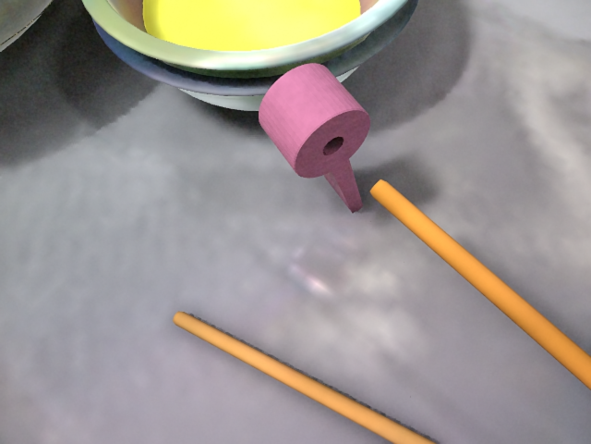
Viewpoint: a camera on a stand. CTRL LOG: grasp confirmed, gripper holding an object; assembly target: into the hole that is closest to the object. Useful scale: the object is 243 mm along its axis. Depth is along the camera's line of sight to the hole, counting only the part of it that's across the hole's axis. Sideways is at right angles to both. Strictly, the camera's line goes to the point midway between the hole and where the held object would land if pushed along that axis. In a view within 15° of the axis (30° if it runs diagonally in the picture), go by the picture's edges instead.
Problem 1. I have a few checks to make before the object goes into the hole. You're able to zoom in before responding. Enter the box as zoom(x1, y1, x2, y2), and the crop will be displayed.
zoom(300, 40, 500, 240)
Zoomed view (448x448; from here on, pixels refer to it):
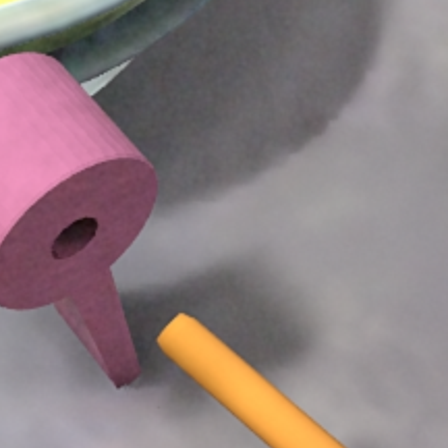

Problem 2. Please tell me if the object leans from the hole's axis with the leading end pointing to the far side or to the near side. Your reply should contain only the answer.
Near side

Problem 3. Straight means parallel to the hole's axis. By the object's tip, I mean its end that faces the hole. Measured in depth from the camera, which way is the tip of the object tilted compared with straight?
Toward the camera

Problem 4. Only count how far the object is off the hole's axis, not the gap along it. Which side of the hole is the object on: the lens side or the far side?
the lens side

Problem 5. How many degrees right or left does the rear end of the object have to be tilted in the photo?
9° left.
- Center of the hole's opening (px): (74, 238)
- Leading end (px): (169, 327)
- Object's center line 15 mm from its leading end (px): (249, 396)
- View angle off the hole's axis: 61°
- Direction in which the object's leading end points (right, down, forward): [-0.71, -0.67, 0.20]
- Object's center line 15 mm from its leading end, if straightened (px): (233, 405)
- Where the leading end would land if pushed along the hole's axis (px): (76, 214)
